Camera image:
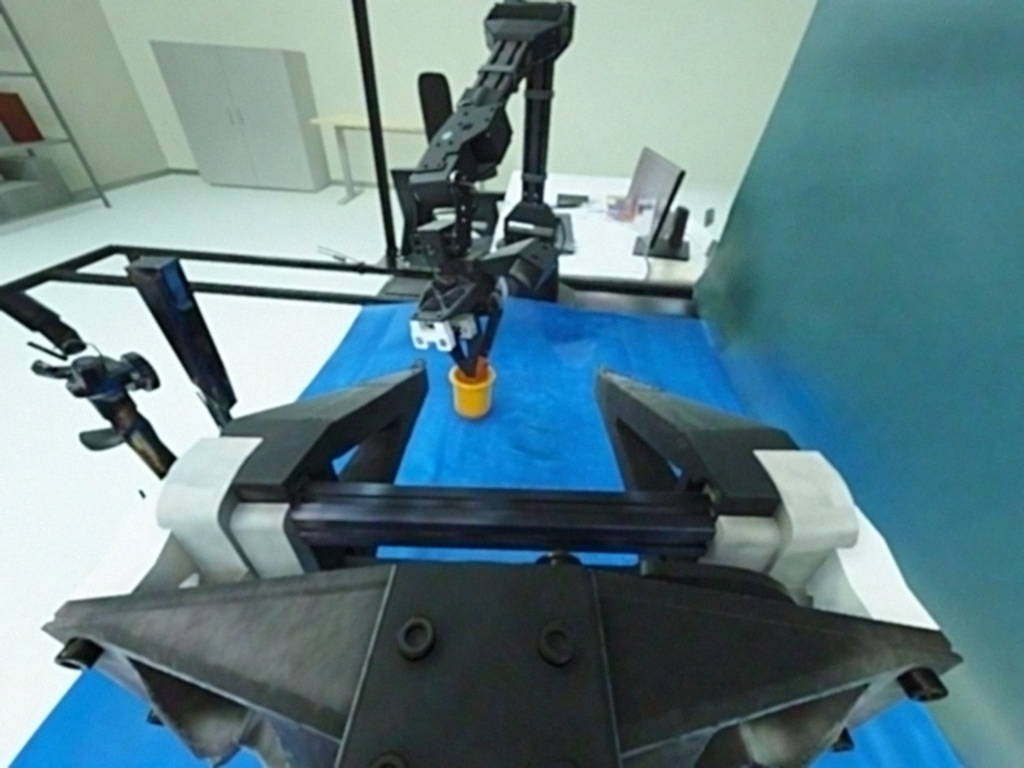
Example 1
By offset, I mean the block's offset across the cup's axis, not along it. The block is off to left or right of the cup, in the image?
Right
